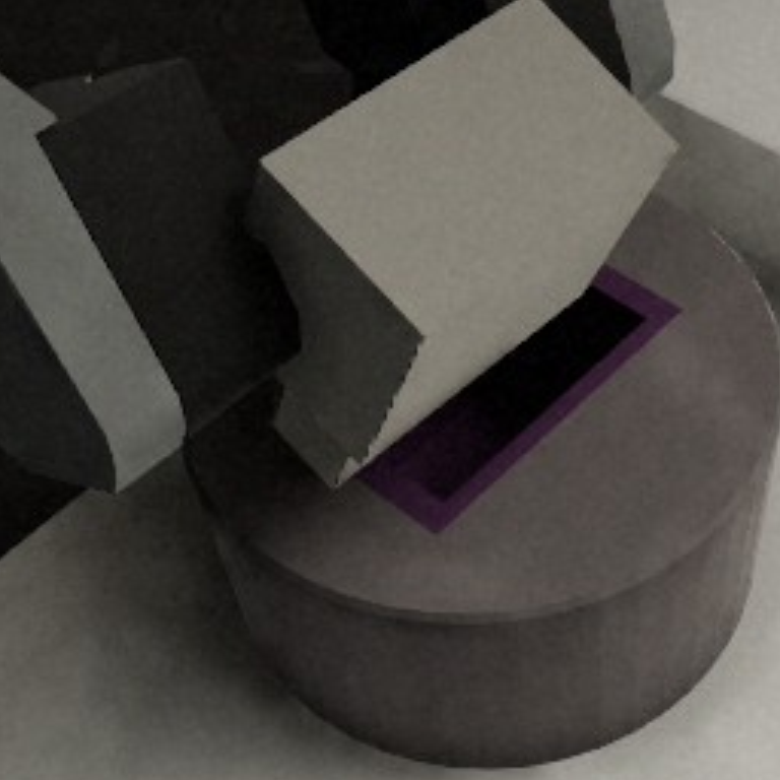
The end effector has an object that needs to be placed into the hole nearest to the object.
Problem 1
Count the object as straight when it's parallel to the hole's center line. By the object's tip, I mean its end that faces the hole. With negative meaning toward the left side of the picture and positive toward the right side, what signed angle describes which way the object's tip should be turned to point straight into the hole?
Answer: +18°
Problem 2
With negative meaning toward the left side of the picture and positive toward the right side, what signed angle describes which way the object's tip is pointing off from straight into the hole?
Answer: -18°
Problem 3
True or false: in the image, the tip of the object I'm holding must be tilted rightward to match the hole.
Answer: True
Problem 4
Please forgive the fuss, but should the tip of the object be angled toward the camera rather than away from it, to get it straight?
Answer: Yes
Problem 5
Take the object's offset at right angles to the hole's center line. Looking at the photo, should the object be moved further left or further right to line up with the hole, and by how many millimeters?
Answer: Further right, 7.5 mm
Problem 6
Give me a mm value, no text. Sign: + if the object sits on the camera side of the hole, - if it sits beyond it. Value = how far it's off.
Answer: 7.4
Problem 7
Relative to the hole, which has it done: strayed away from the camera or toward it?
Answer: toward
